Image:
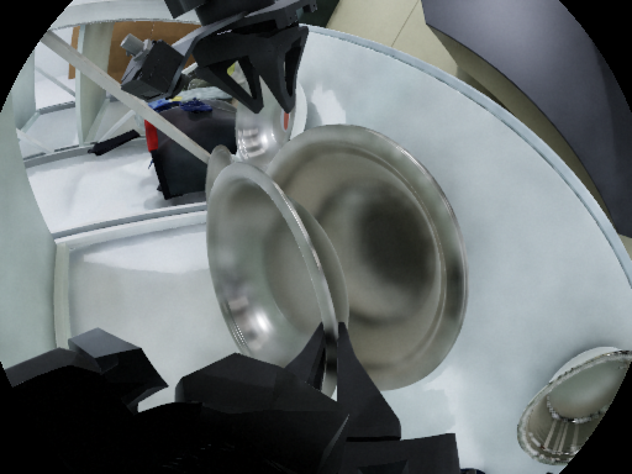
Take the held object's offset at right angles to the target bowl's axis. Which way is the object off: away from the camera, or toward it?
away
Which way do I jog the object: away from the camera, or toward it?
toward
